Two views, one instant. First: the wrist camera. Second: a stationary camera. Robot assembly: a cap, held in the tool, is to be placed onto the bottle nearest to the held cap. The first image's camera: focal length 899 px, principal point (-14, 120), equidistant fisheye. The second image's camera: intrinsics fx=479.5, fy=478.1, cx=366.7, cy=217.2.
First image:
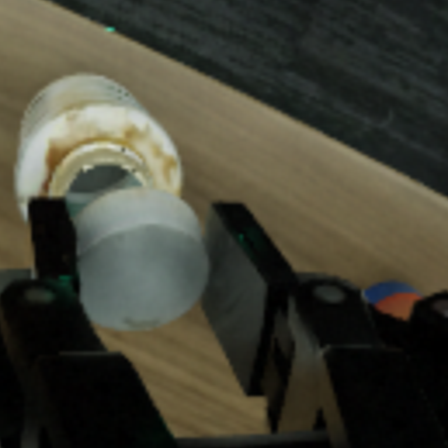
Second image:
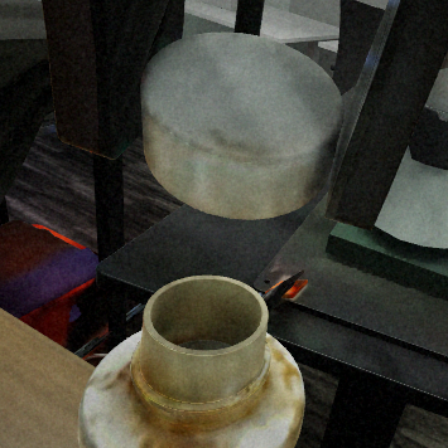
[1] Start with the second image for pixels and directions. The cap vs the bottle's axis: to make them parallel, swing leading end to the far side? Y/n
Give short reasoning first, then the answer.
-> If it were straight, the cap would be seen about 67° from end-on
It's seen about 45° from end-on
Its rear end leans 67 - 45 = 22° to the near side, so its leading end points to the far side
Answer: no
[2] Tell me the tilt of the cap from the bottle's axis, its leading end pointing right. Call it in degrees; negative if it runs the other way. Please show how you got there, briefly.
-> Leading end at (242, 149)
10 mm back along its center line: (248, 96)
If it were straight, that would be at (249, 83)
The difference has a component of 0.3 px left
At about 7.56 px/mm, that's 0.3 / 7.56 = 0.0 mm
Its rear end leans asin(0.0 / 10) = 0° that way
Answer: 0
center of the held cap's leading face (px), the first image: (132, 243)
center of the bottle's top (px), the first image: (105, 205)
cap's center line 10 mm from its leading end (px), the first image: (140, 276)
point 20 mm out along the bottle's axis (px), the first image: (112, 229)
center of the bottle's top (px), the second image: (208, 310)
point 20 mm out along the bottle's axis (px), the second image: (216, 215)
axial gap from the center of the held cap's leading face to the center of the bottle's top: 32.0 mm
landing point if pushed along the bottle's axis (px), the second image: (225, 311)
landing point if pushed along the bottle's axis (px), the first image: (118, 202)
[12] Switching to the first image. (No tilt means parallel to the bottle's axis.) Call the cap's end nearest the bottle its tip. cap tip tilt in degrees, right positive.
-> -4
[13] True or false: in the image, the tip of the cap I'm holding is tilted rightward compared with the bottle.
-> False
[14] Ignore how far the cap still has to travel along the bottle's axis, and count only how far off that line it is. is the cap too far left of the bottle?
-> no
